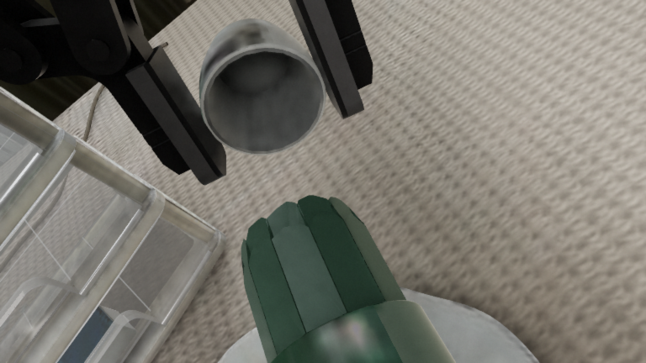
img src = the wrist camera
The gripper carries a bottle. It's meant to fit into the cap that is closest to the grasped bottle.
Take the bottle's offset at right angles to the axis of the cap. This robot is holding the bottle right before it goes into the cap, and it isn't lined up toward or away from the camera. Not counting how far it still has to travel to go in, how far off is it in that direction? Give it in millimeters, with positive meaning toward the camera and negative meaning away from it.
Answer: -14.2 mm
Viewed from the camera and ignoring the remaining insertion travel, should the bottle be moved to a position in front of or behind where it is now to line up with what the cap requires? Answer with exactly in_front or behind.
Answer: in_front
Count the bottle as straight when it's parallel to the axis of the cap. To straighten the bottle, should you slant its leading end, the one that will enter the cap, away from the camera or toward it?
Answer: away
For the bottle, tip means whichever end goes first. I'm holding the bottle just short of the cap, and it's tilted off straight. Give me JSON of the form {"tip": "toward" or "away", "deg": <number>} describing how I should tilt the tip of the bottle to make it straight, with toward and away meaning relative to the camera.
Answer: {"tip": "away", "deg": 10}
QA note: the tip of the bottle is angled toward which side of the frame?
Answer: Left
